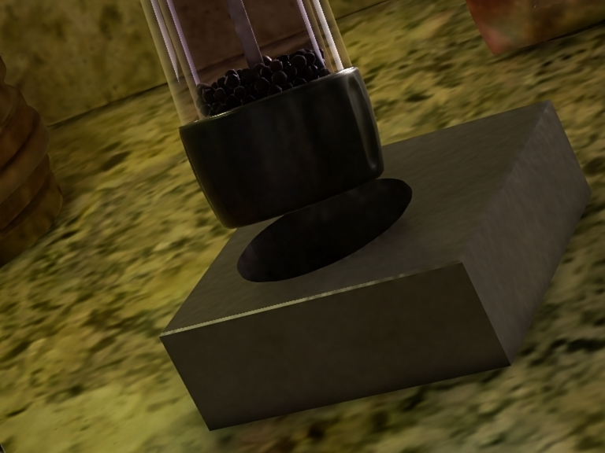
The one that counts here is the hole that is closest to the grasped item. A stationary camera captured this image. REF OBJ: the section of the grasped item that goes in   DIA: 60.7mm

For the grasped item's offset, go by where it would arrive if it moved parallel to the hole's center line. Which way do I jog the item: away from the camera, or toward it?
away
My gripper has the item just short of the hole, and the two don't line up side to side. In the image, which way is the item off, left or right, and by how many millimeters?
Left, 2 mm
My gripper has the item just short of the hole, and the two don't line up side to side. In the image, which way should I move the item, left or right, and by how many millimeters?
Right, 2 mm
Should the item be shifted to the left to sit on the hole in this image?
No
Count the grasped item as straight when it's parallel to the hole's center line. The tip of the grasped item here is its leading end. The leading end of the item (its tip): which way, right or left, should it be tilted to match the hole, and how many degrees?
Right, 7°
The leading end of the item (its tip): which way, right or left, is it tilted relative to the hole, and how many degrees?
Left, 7°
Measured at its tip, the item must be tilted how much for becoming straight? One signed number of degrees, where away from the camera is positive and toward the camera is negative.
+16°
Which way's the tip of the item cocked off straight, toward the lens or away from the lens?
Toward
